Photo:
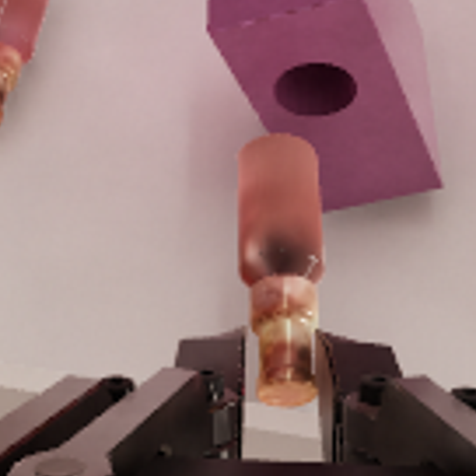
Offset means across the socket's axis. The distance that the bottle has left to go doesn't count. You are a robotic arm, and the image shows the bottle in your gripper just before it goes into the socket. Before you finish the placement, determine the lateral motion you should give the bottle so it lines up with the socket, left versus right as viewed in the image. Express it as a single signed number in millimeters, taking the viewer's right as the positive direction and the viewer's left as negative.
+9.7 mm

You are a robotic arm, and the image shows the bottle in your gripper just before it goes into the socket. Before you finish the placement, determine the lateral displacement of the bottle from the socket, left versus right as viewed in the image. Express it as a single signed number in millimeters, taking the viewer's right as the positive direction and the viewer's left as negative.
-9.7 mm

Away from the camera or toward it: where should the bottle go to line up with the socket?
Toward it
